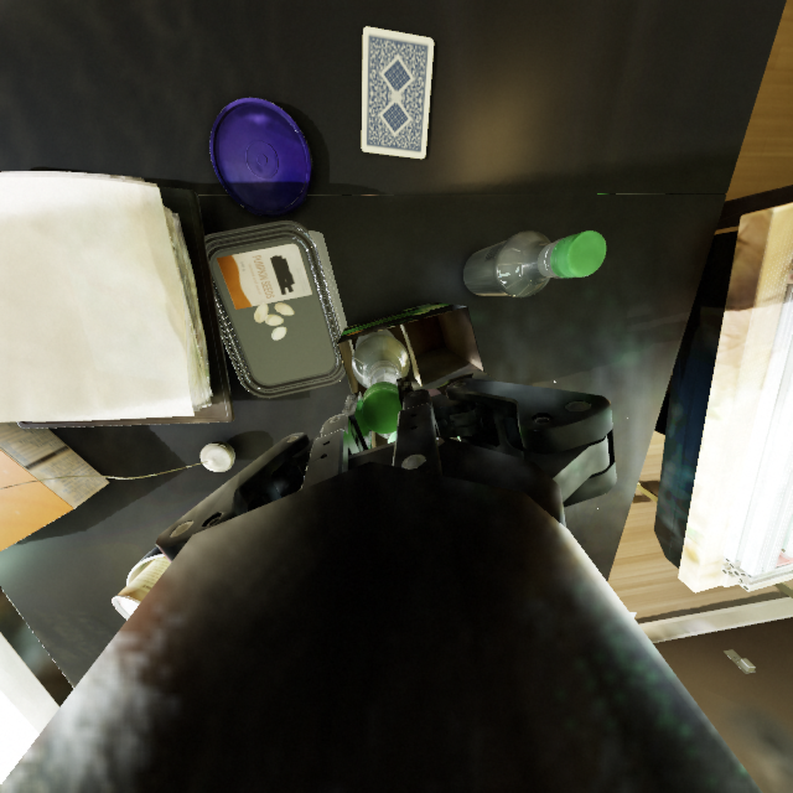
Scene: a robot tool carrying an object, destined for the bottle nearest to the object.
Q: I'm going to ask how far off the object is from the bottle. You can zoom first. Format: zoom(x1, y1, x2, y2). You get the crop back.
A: zoom(330, 340, 460, 470)
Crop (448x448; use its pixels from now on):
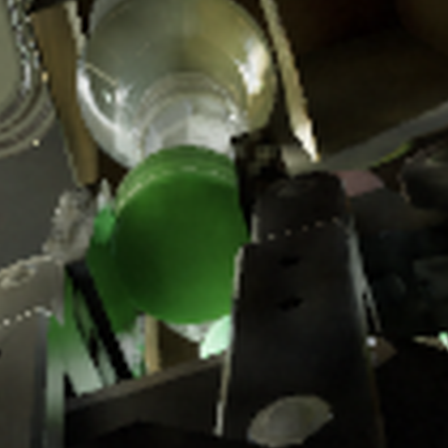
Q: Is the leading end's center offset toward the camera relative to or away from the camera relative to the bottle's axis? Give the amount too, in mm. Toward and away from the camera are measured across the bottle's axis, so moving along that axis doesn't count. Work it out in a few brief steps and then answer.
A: Leading end at (187, 213), bottle at (198, 165)
Gap along the axis ≈ 20.5 mm
Pushed straight on, it lands at (180, 176)
Its miss has a component of 6.0 px away from the camera
Scale that way ≈ 4.97 px/mm
Offset = 6.0 / 4.97 = 1.2 mm
Final answer: 1.2 mm away
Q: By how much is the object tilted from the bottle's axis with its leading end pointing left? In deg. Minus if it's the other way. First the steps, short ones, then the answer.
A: Leading end at (187, 213)
10 mm back along its center line: (188, 236)
If it were straight, that would be at (192, 235)
The difference has a component of 3.5 px left
At about 6.19 px/mm, that's 3.5 / 6.19 = 0.6 mm
Its back end leans asin(0.6 / 10) = 3° that way, so its leading end points right
Final answer: -3
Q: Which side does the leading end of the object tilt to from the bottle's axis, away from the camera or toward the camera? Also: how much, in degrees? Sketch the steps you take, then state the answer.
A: Leading end at (187, 213)
10 mm back along its center line: (188, 236)
If it were straight, that would be at (192, 235)
The difference has a component of 0.0 px away from the camera
At about 5.72 px/mm, that's 0.0 / 5.72 = 0.0 mm
Its back end leans asin(0.0 / 10) = 0° that way
Final answer: 0 deg
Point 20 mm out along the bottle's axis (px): (208, 201)
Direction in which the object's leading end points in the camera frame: [-0.06, -0.35, 0.94]
